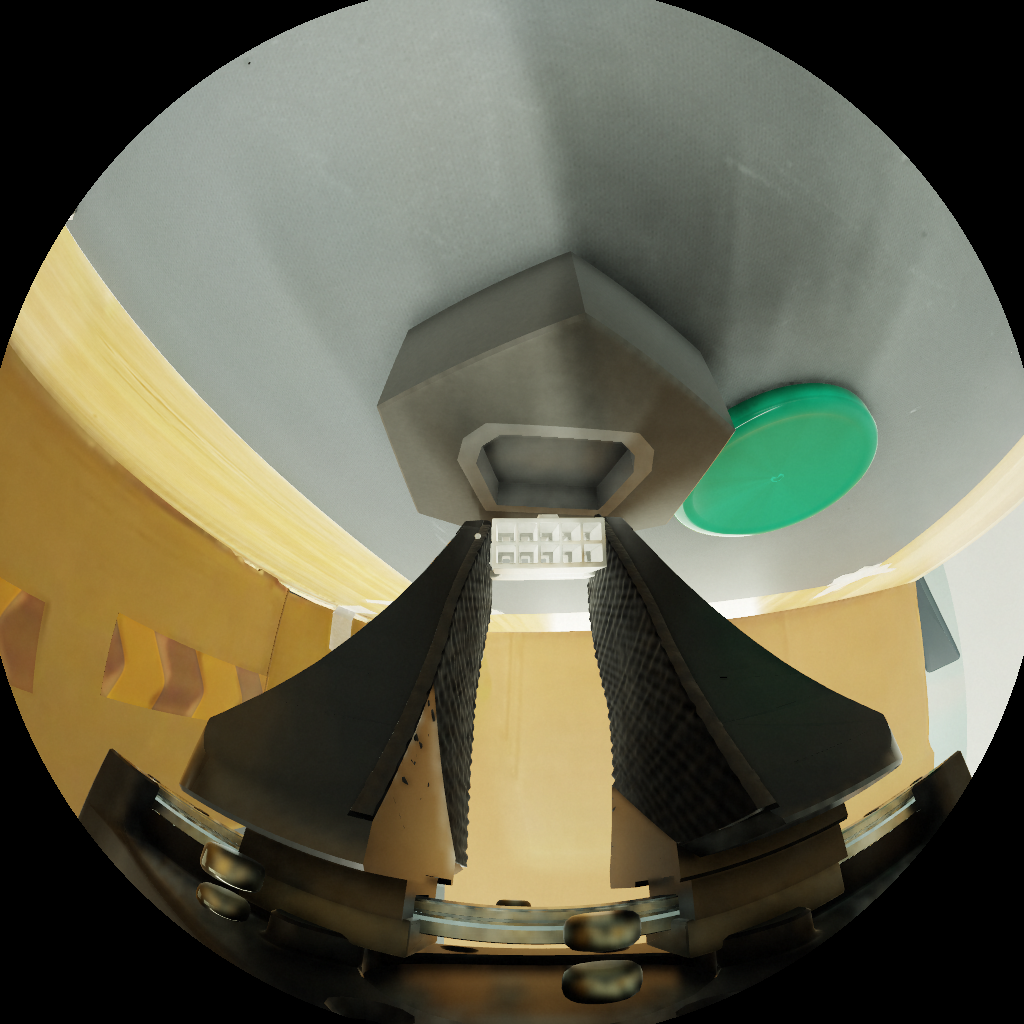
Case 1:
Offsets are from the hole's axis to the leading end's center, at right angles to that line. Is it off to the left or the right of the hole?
left
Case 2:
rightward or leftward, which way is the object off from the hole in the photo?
leftward
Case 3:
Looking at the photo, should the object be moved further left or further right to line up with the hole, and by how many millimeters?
Further right, 2.7 mm
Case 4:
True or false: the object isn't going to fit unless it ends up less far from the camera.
True
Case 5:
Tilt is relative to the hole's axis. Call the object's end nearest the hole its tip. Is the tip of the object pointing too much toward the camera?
Yes
